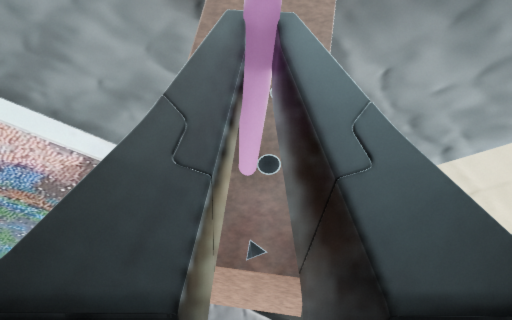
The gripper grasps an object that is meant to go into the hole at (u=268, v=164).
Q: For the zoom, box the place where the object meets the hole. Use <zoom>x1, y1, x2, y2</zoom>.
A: <zoom>170, 110, 320, 260</zoom>
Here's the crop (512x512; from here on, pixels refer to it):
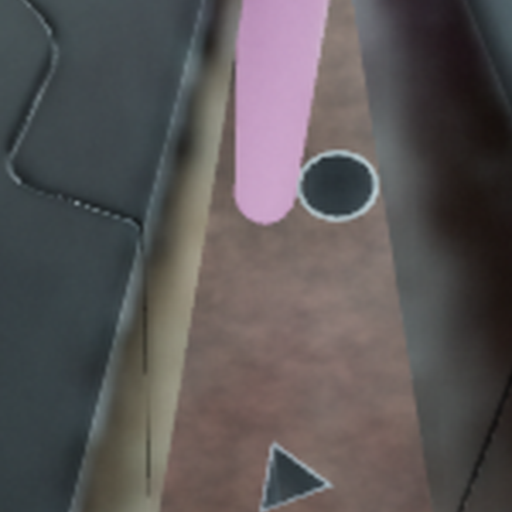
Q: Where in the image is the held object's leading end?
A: [264, 199]
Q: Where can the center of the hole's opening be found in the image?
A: [337, 185]
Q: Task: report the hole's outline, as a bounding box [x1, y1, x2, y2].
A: [301, 154, 374, 216]
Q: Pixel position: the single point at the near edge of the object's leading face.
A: [266, 226]
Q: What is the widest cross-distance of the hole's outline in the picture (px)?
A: 73 px
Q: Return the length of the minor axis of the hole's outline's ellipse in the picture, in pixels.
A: 62 px
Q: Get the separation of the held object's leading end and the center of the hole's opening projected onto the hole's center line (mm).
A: 12.9 mm
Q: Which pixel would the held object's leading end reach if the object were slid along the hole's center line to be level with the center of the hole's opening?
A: [272, 268]
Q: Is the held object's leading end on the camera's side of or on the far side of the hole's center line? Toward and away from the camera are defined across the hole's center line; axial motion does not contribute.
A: camera's side
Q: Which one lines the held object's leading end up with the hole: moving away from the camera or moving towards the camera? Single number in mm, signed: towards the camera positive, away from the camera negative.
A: -8.7
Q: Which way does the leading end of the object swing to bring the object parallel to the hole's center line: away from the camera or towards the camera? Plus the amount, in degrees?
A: towards, 2°
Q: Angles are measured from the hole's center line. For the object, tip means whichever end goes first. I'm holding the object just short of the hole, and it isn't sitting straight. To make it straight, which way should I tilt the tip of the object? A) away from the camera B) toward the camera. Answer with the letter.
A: B
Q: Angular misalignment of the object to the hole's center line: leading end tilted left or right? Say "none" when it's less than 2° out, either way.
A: left
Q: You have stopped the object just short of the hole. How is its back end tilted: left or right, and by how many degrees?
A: Right, 6°
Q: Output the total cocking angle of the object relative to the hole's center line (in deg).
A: 6°
